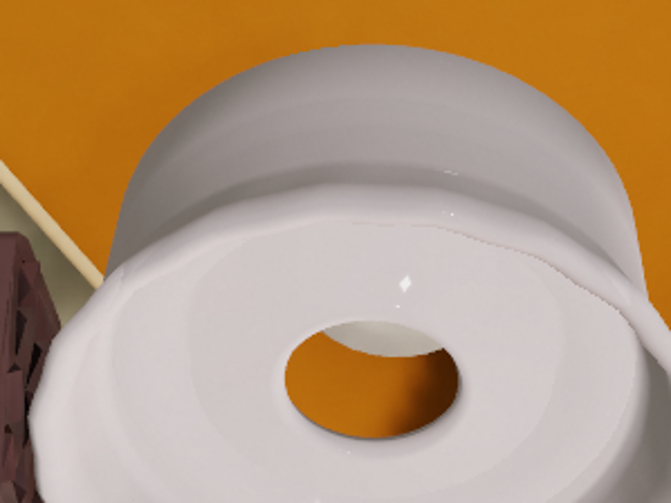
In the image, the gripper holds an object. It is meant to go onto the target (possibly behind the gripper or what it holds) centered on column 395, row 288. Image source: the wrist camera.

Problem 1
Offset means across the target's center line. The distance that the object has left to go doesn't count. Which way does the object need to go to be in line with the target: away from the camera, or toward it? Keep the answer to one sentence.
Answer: It needs to go away from the camera.
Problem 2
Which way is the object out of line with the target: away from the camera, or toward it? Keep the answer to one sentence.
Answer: It is out of line toward the camera.
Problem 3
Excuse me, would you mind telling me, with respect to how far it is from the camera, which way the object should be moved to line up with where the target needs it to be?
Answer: Farther from the camera
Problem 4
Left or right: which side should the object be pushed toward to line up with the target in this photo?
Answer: right
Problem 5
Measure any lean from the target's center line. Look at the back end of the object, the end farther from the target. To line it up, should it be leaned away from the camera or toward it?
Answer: Toward it
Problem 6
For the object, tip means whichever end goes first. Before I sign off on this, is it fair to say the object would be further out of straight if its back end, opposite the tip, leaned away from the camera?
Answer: Yes
